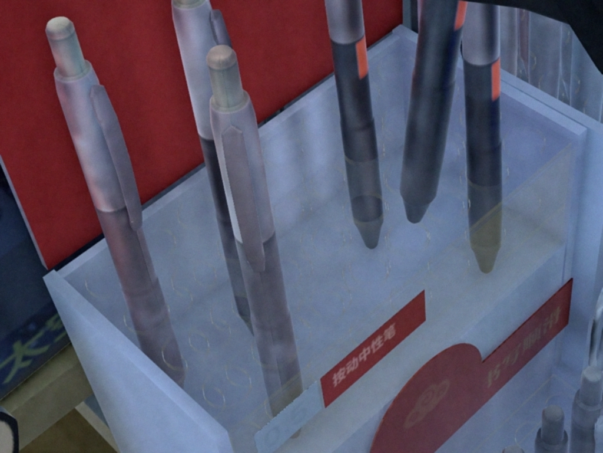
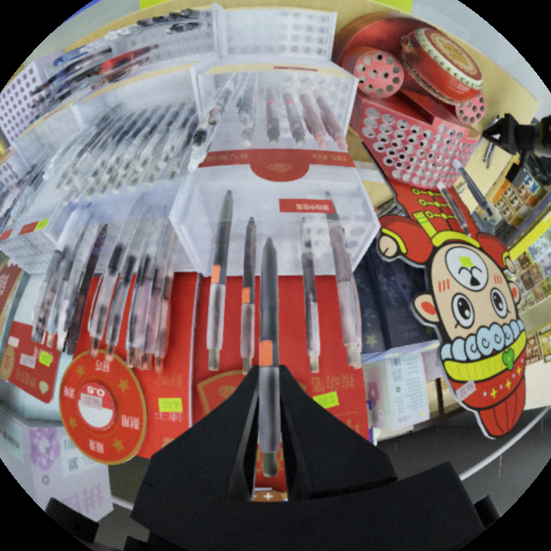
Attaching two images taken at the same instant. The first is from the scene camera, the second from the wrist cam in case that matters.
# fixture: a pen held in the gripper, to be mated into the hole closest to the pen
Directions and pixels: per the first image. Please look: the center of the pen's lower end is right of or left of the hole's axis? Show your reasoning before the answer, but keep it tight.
Leading end at (414, 220), hole at (407, 236)
Gap along the axis ≈ 9.1 mm
Pushed straight in, it lands at (414, 240)
Its miss has a component of 6.8 px right
Scale that way ≈ 3.5 px/mm
Offset = 6.8 / 3.5 = 1.9 mm
=> right

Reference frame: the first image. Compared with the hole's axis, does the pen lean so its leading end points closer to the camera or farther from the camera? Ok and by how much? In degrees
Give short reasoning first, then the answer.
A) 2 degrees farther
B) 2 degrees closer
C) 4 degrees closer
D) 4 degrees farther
Leading end at (414, 220)
50 mm back along its center line: (431, 97)
If it were straight, that would be at (410, 87)
The difference has a component of 9.9 px closer to the camera
At about 2.79 px/mm, that's 9.9 / 2.79 = 3.5 mm
Its rear end leans asin(3.5 / 50) = 4° that way, so its leading end points farther from the camera
=> D

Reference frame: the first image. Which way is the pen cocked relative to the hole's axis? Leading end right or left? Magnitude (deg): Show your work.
Leading end at (414, 220)
50 mm back along its center line: (431, 97)
If it were straight, that would be at (410, 87)
The difference has a component of 20.3 px right
At about 4.1 px/mm, that's 20.3 / 4.1 = 5.0 mm
Its rear end leans asin(5.0 / 50) = 6° that way, so its leading end points left
=> 6 degrees left

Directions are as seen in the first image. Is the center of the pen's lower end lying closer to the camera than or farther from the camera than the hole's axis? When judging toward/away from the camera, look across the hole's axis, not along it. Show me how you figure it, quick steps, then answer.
The first image: leading end at (414, 220), hole at (407, 236)
The second image: leading end at (269, 238), hole at (269, 230)
Let g be the gap along the axis, d the offset away from the first image's camera, and s the offset to the right in the first image
s ≈ 2.0 mm
In the first image it looks 4.6 mm out along the axis: 0.64 g + 0.77 d = 4.6
In the second image it looks -0.2 mm across the axis (right is positive): -0.72 d - 0.69 s = -0.2
Solving: g = 9.2 mm, d = -1.6 mm
=> closer
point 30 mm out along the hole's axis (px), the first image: (405, 164)
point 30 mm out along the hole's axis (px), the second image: (270, 264)
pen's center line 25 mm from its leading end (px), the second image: (269, 265)
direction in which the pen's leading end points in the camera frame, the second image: [-0.01, -0.80, 0.59]
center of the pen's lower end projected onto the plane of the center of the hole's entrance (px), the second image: (269, 228)
